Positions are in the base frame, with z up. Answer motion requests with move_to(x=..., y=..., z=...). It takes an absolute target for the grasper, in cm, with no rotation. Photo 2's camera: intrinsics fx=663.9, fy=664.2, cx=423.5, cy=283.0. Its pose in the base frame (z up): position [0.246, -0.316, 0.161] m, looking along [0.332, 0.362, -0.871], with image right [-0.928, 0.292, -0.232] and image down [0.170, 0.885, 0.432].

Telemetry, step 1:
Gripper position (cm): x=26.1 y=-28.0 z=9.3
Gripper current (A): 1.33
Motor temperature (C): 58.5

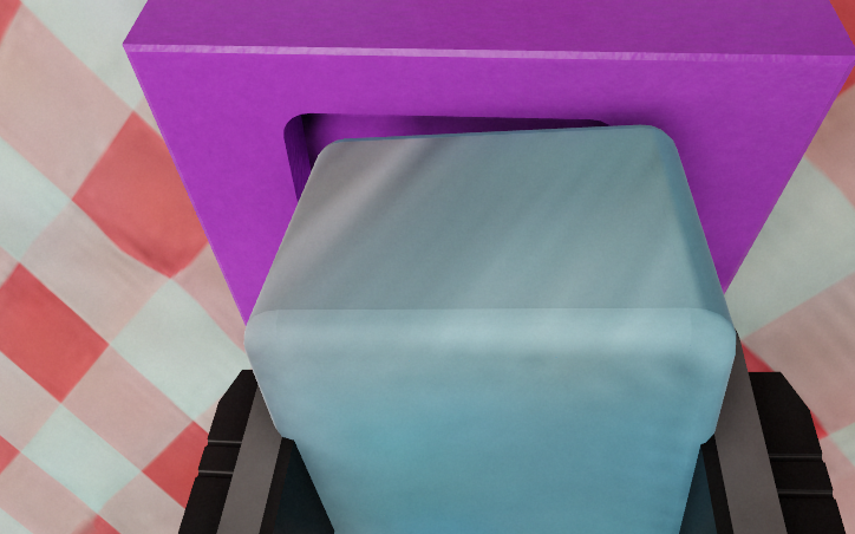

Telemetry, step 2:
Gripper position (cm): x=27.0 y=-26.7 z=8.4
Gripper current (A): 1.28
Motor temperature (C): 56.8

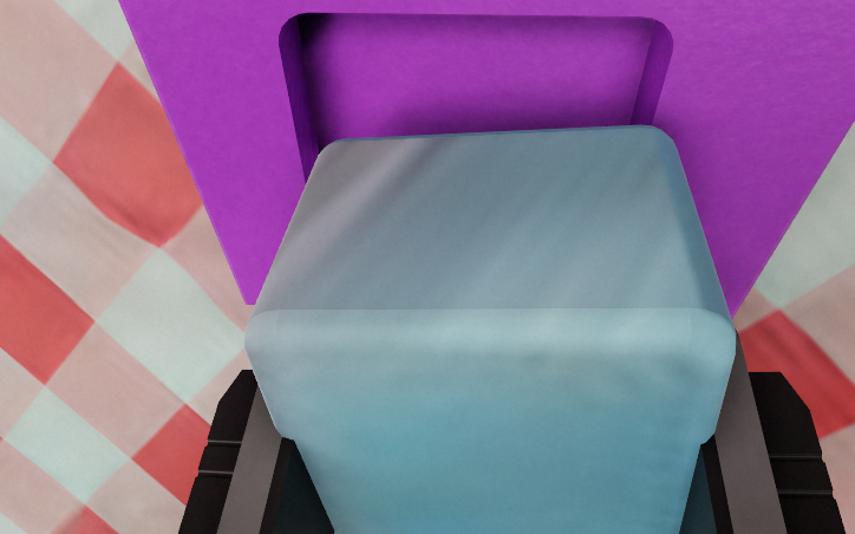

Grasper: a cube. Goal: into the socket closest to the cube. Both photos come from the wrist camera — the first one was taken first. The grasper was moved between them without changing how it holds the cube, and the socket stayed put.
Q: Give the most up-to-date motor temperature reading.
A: 56.8 C
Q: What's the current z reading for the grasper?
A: 8.4
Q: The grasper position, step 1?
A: x=26.1 y=-28.0 z=9.3
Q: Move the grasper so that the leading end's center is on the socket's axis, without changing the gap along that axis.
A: move_to(x=27.1, y=-27.9, z=9.0)
